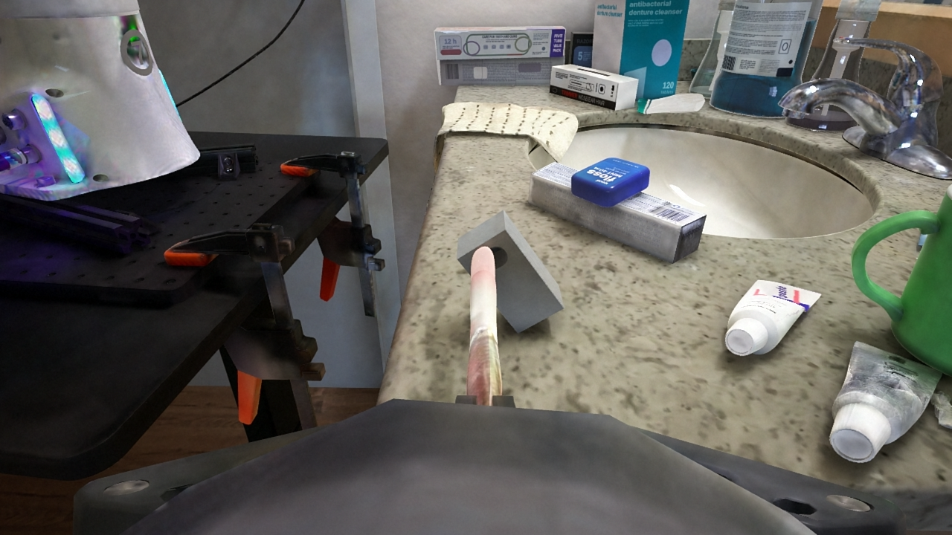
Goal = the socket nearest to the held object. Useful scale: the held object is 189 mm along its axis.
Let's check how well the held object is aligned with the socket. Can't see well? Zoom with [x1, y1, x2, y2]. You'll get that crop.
[440, 190, 540, 290]
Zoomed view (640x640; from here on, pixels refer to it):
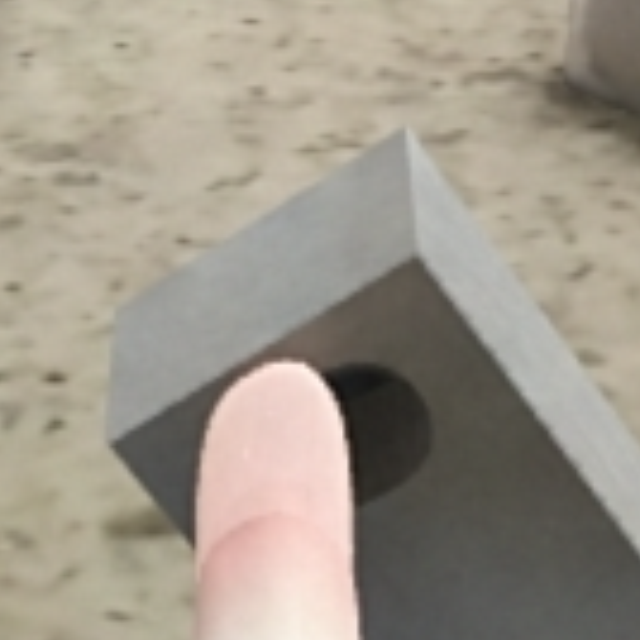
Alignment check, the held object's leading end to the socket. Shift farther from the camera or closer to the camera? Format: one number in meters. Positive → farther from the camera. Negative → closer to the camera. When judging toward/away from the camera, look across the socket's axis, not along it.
0.005
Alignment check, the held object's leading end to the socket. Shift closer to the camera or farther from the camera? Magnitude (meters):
Farther, 0.005 m
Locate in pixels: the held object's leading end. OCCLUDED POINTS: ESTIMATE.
(273, 391)
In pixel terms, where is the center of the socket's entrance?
(341, 439)
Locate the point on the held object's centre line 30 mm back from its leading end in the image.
(273, 592)
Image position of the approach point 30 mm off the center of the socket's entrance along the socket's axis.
(351, 637)
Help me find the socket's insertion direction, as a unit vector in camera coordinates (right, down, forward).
[0.01, -0.50, 0.87]
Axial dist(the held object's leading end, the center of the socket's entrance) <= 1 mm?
Yes
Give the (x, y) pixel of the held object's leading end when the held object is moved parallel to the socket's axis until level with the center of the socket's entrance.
(273, 390)
